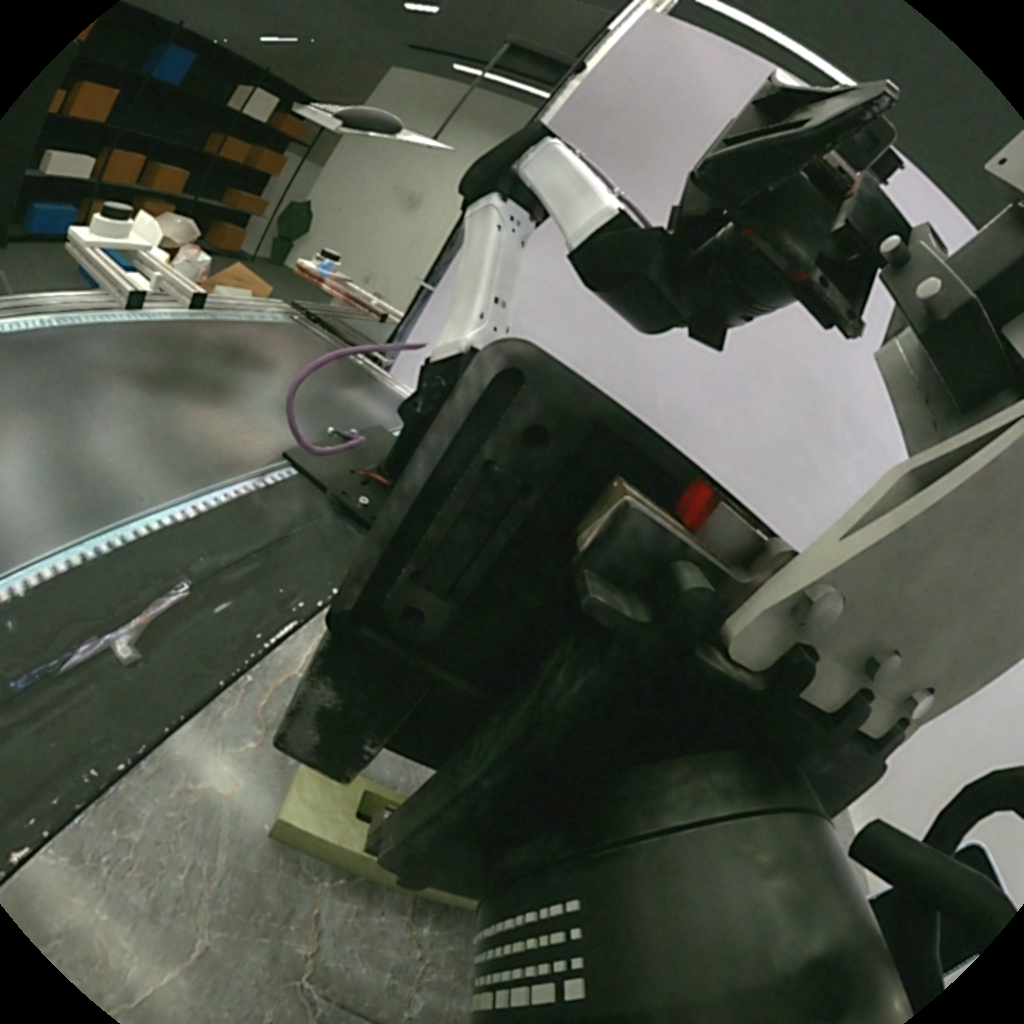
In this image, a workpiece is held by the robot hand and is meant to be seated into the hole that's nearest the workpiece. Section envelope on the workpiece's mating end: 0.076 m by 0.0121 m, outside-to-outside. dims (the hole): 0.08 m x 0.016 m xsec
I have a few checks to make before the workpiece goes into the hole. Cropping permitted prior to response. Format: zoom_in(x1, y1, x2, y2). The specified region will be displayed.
zoom_in(260, 620, 620, 980)
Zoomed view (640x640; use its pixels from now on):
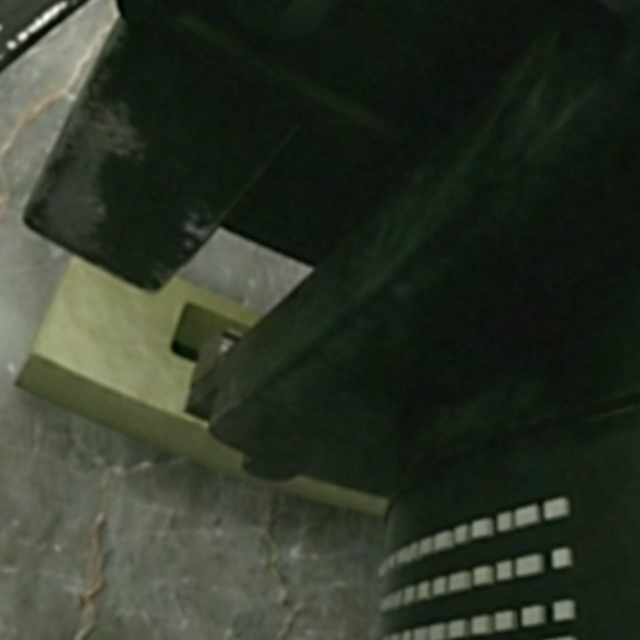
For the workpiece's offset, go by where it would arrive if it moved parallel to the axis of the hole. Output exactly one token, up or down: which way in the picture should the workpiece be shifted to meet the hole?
down
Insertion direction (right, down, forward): [-0.53, 0.75, 0.39]
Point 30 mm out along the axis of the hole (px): [378, 348]
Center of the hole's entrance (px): [322, 381]
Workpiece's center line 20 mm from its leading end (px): [352, 210]
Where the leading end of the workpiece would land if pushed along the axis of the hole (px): [281, 282]
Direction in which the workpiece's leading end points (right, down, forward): [-0.54, 0.81, 0.24]
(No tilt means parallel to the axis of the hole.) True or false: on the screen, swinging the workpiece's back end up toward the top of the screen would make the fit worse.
True
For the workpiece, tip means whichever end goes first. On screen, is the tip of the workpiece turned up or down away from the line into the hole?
down
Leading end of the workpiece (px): [314, 253]
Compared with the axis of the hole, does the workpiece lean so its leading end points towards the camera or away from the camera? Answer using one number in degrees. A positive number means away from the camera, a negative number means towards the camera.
-8
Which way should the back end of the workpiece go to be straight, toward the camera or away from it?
Toward the camera, by 8°.
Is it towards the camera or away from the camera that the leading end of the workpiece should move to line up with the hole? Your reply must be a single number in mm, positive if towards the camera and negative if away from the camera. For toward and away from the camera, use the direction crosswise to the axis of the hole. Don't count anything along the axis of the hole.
10.4
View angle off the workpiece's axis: 44°
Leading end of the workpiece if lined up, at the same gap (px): [360, 359]
